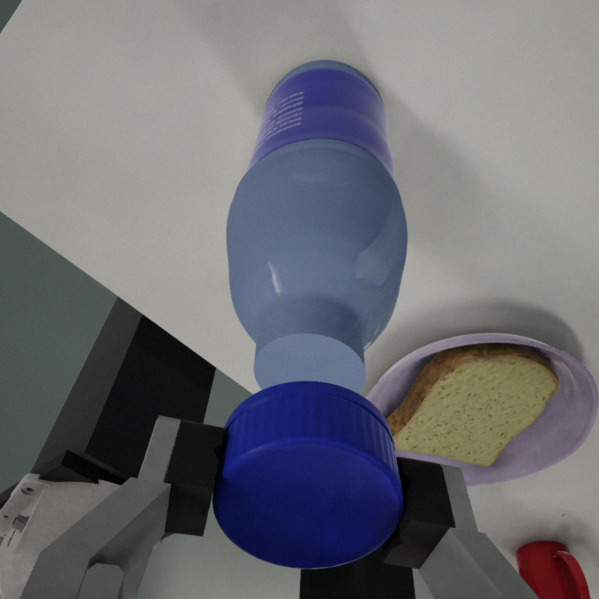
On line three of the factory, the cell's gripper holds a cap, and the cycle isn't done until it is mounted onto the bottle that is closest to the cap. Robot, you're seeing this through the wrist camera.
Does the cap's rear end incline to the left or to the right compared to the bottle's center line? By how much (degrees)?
Right, 2 degrees

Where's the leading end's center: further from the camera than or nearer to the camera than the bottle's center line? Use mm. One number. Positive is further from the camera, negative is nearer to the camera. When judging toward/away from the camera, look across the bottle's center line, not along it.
-14

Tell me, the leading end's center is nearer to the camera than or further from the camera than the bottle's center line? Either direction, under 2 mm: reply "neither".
Nearer

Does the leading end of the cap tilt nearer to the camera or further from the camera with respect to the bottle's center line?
Further

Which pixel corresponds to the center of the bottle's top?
x=309, y=375

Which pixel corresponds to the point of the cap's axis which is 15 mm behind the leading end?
x=306, y=500

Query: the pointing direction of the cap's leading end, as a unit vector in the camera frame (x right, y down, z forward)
[0.01, -0.47, 0.88]

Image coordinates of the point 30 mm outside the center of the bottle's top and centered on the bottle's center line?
x=304, y=461

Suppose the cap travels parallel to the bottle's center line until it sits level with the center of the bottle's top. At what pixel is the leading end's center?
x=311, y=343

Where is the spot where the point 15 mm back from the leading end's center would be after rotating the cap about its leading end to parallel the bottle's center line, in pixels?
x=303, y=508
